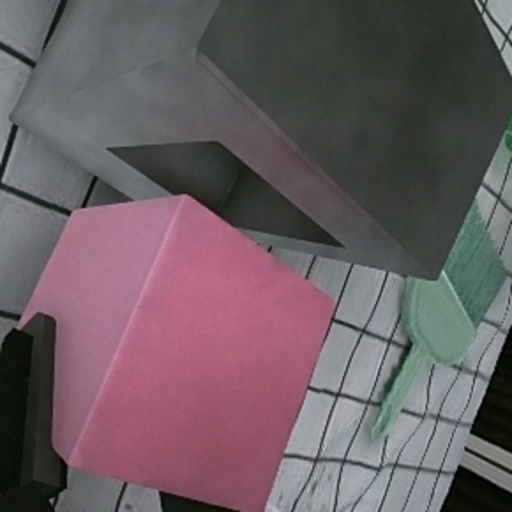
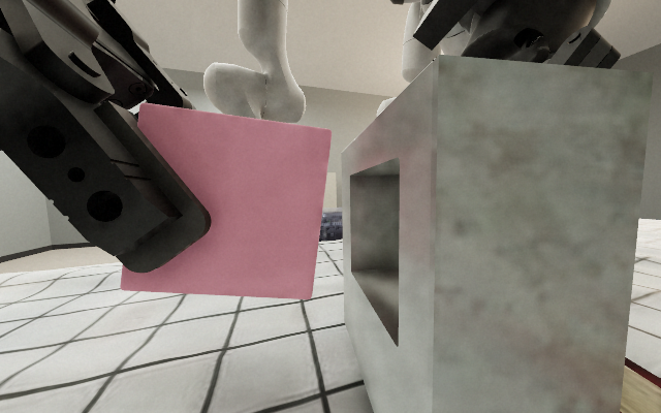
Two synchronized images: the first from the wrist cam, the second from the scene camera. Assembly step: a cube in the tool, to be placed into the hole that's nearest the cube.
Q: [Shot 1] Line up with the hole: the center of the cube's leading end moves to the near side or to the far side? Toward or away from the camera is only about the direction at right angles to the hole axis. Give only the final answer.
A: far side
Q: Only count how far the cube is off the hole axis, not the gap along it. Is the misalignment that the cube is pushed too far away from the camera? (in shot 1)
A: No
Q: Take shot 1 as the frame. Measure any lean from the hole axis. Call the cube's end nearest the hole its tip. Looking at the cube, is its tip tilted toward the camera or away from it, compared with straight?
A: away
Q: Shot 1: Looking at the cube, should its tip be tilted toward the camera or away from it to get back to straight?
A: toward
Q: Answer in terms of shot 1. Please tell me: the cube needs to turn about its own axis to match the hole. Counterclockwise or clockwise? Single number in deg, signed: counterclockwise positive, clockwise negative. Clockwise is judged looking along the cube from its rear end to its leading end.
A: -2
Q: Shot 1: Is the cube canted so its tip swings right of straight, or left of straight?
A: Left
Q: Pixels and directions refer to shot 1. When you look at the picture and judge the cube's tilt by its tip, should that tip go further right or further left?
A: The tip should go further right.
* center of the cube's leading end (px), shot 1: [193, 249]
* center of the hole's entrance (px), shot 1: [215, 194]
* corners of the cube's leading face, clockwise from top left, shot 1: [73, 207], [188, 189], [339, 300], [195, 281]
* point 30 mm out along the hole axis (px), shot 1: [169, 287]
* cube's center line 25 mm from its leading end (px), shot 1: [156, 340]
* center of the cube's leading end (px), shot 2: [317, 211]
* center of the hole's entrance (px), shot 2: [366, 235]
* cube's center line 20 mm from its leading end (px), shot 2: [268, 205]
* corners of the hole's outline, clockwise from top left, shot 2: [349, 174], [399, 156], [398, 349], [351, 272]
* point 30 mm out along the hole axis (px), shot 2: [290, 239]
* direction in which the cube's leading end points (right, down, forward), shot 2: [0.99, 0.12, 0.12]
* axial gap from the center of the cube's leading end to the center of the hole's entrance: 18.8 mm
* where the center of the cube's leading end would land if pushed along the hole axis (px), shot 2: [361, 209]
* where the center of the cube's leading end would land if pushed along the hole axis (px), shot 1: [225, 184]
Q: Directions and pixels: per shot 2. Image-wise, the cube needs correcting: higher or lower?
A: Lower
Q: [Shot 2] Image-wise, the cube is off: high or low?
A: High
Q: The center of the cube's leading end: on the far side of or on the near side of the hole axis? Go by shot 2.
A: far side
